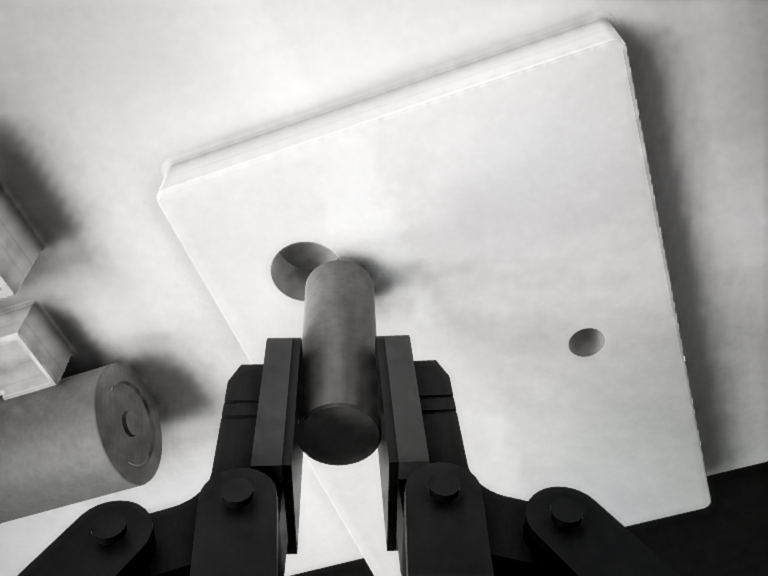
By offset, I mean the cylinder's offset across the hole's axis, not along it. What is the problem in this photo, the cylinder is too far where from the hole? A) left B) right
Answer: B
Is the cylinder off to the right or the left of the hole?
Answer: It's off to the right.
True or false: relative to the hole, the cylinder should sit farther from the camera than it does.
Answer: False
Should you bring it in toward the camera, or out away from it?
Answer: In toward the camera
